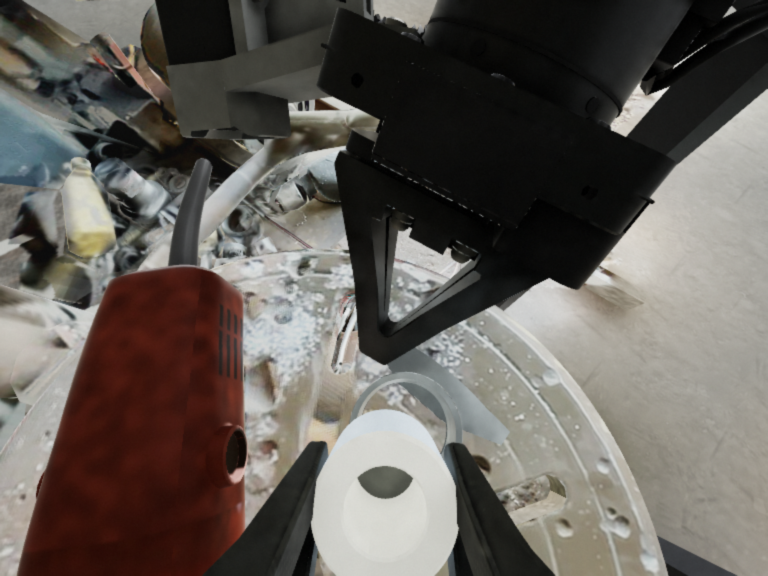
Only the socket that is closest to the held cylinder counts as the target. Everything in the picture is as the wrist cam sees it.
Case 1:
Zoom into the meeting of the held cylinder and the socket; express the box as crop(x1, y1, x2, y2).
crop(230, 286, 520, 576)
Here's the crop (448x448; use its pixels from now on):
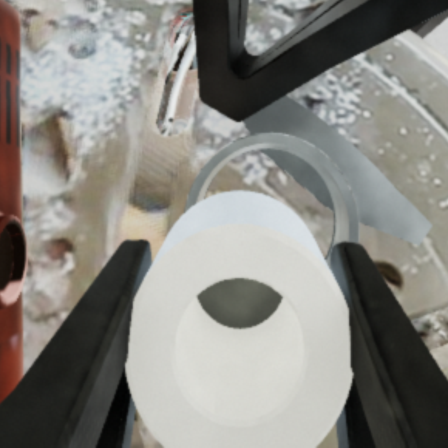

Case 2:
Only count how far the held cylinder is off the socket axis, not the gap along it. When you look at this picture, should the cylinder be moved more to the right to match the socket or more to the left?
right

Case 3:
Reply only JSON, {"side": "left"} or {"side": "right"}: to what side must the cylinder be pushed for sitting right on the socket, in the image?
{"side": "right"}

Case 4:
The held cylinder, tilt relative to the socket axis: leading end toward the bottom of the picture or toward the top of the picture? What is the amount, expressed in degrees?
Up, 9 degrees

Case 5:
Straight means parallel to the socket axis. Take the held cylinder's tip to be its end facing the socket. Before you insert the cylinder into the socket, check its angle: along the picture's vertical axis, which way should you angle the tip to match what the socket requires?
Down

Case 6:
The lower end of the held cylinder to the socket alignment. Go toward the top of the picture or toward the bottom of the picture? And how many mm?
Up, 10 mm
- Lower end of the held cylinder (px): (239, 276)
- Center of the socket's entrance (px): (271, 223)
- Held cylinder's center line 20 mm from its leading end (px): (239, 315)
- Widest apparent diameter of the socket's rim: 169 px
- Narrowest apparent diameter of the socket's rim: 155 px
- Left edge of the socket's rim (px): (192, 223)
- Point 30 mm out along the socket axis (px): (278, 235)
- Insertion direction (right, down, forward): [0.02, 0.33, 0.94]

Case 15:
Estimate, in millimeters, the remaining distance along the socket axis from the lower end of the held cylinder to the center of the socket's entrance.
Can't tell exactly when looking along the axis: probably 0 to 11 mm. A side view would help.
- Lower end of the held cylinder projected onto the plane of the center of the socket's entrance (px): (240, 271)
